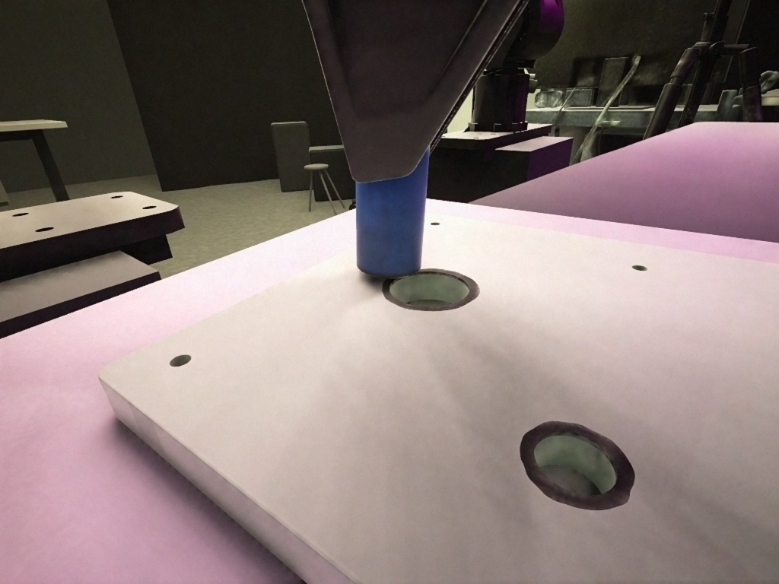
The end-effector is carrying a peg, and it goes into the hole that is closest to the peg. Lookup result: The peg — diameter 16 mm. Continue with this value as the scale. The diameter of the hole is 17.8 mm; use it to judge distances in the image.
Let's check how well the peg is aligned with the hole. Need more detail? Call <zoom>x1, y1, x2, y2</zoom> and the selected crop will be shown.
<zoom>290, 140, 540, 390</zoom>
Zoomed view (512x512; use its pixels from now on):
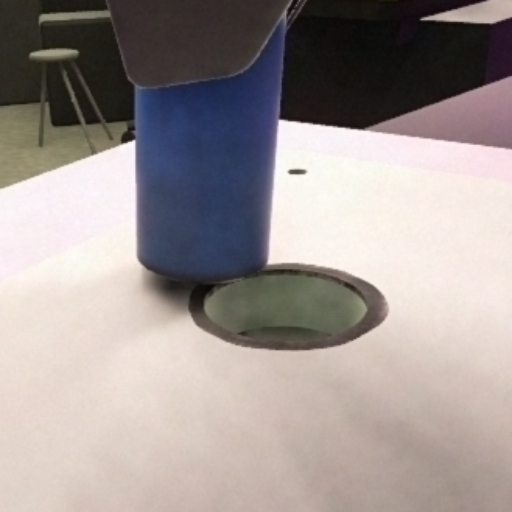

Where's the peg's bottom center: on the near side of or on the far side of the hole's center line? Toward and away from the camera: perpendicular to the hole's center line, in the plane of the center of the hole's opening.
Far side

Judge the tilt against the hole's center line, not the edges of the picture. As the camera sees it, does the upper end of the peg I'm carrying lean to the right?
Yes

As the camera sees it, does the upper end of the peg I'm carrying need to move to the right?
No

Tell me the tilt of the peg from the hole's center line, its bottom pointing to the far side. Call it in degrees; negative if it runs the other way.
0

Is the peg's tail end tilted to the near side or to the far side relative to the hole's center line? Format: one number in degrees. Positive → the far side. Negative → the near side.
0

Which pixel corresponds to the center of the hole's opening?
(284, 302)

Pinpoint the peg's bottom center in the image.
(202, 258)

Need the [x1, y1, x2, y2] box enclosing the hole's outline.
[204, 269, 367, 341]

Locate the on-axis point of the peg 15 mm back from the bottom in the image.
(206, 135)

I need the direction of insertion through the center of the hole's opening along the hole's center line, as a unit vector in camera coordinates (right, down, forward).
[0.03, 0.89, 0.45]

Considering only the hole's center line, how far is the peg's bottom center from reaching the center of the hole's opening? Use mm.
1.7 mm

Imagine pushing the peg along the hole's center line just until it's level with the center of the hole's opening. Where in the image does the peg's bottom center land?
(202, 271)

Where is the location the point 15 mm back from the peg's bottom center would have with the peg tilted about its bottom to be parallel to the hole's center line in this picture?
(197, 135)

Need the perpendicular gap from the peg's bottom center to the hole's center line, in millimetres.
12.9 mm
